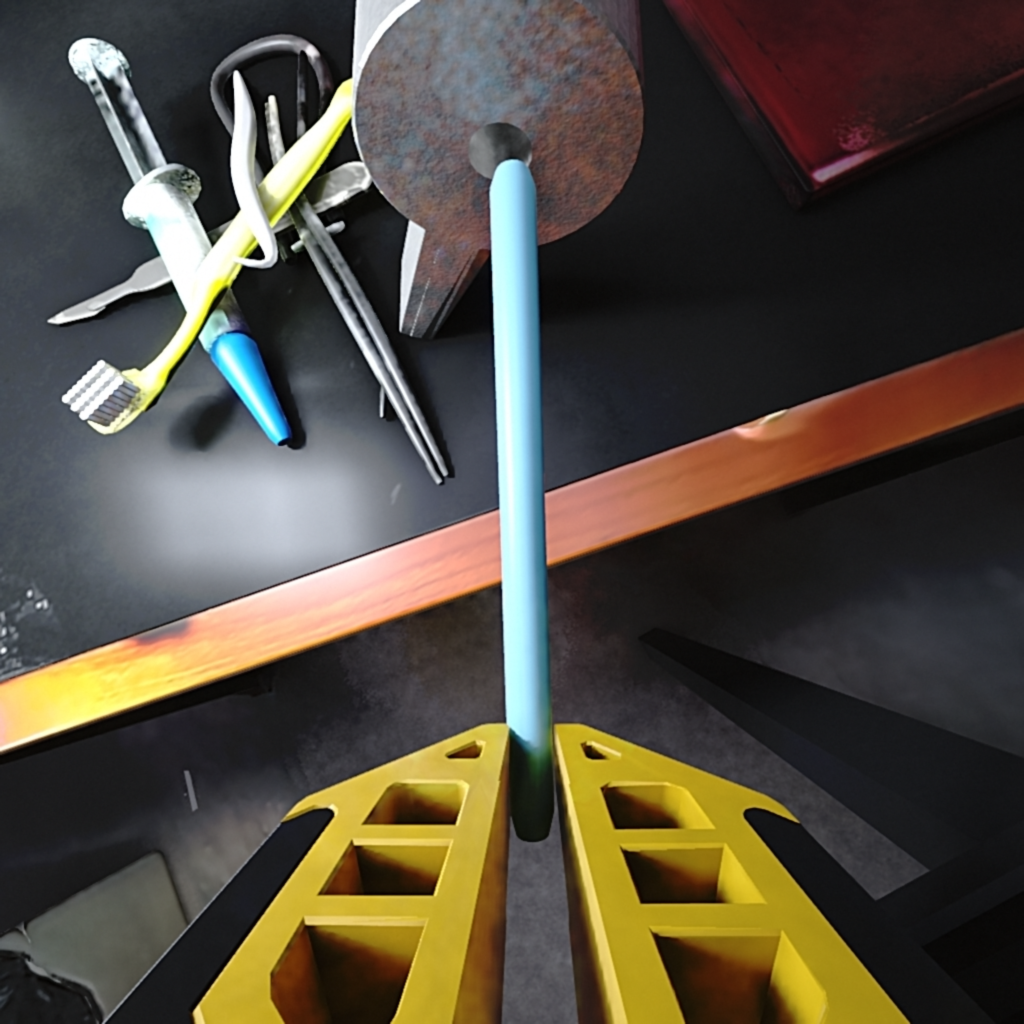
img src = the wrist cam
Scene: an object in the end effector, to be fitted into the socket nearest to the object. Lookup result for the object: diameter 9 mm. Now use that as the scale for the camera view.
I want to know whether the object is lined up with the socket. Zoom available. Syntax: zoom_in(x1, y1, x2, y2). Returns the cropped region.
zoom_in(400, 40, 690, 330)
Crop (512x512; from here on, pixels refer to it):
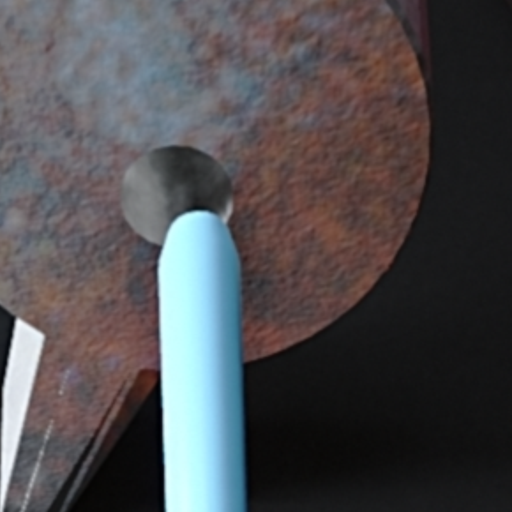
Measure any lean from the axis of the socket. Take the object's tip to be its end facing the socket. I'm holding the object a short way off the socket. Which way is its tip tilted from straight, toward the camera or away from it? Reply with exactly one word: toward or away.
toward
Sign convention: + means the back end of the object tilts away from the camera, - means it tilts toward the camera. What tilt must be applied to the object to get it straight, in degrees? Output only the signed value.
-4
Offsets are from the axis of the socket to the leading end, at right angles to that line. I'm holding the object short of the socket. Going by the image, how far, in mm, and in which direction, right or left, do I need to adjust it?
3 mm, left
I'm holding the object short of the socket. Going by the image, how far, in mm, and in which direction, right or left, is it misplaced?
3 mm, right
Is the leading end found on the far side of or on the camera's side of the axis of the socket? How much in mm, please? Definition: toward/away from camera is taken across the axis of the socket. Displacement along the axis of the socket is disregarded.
Camera's side, 3 mm
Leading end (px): (198, 236)
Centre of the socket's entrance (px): (176, 199)
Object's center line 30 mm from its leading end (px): (206, 489)
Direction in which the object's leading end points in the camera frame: [-0.03, -0.99, 0.10]
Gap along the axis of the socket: 8 mm
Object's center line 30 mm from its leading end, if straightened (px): (201, 480)
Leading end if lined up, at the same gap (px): (177, 261)
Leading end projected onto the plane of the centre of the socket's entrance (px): (198, 173)
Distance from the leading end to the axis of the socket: 4 mm
